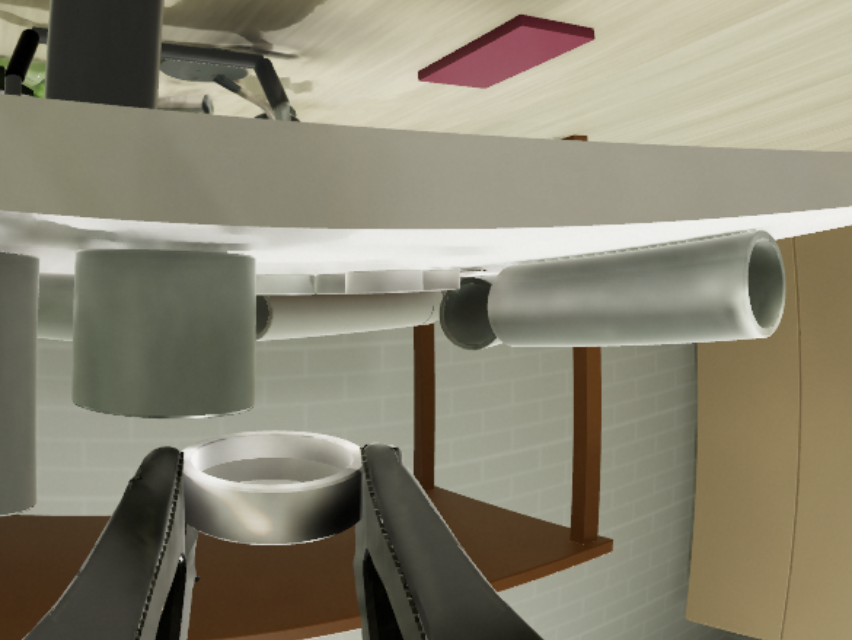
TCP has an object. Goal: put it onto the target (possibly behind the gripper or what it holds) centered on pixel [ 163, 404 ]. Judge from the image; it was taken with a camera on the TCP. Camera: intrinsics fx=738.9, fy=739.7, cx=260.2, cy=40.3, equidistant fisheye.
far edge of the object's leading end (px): (265, 430)
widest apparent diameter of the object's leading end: 192 px
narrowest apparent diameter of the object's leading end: 60 px
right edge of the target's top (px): (255, 405)
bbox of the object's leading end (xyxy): [176, 430, 368, 490]
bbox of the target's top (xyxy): [71, 391, 255, 419]
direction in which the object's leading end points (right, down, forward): [-0.01, -0.97, 0.23]
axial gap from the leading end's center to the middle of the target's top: 7 mm
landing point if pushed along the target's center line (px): (272, 410)

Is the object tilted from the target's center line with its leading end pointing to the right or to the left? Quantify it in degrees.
1° left

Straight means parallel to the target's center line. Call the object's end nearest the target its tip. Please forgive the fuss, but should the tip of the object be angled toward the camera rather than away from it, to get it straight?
No

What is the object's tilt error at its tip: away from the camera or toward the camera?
The tip is off by 6° toward the camera.

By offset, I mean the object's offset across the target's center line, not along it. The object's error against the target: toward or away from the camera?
Toward
